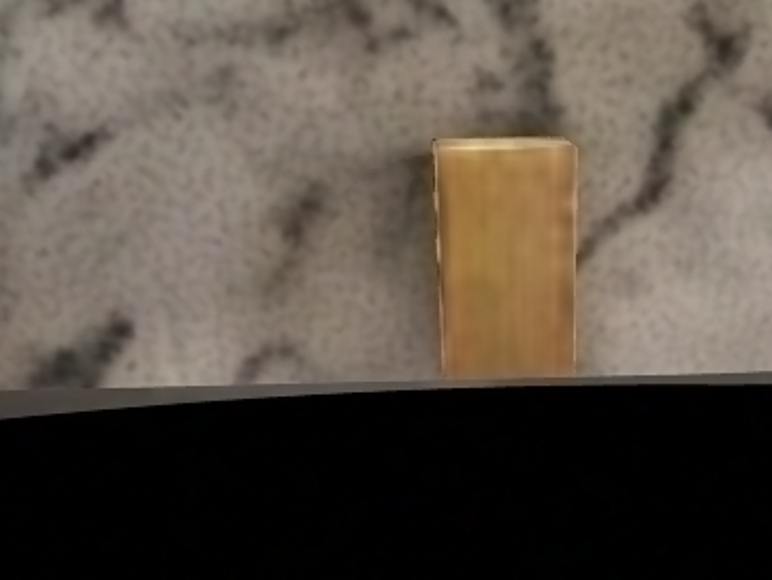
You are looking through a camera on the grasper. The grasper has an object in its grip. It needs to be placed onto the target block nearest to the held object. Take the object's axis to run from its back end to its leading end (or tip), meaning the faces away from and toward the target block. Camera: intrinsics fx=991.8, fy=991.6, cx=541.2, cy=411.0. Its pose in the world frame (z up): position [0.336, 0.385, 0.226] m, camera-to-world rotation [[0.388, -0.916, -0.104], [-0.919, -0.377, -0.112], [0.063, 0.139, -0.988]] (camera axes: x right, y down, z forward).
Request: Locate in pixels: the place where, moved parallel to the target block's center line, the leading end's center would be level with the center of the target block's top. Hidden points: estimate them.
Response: (500, 325)
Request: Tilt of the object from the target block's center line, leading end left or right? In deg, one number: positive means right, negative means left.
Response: -5
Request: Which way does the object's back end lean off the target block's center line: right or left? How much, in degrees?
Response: right, 5°
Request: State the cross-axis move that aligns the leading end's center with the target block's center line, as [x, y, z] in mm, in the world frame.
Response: [1.5, 1.3, 0.0]
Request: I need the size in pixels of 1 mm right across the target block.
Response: 4.7
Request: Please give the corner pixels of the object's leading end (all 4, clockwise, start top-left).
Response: (433, 139), (564, 136), (561, 492), (447, 499)
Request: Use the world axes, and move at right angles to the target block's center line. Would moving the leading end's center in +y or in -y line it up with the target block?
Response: +y
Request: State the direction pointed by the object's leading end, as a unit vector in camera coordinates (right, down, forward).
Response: [-0.14, -0.36, 0.92]
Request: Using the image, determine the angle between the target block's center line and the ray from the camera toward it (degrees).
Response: 3°
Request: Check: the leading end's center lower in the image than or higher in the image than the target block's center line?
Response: lower
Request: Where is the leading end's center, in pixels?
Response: (502, 329)
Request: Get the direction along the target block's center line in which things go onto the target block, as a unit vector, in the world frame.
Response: [0.00, 0.00, -1.00]
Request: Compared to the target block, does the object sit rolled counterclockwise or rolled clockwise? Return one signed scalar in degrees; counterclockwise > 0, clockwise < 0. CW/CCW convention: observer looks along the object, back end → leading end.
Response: -1
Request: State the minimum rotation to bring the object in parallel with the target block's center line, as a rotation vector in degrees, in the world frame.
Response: [-9, 11, 0]
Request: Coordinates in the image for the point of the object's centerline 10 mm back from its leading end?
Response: (507, 344)
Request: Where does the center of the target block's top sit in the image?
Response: (497, 316)
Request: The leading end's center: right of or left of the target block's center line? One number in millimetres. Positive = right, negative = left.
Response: 0.6
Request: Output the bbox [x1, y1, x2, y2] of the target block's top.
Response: [429, 133, 562, 492]
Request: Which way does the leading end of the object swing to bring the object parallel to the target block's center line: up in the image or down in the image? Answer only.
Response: down
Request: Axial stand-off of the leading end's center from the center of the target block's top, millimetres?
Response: Can't tell exactly when looking along the axis: roughly 6 to 28 mm. A look from the side would settle it.
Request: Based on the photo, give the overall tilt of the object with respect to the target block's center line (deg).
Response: 14°
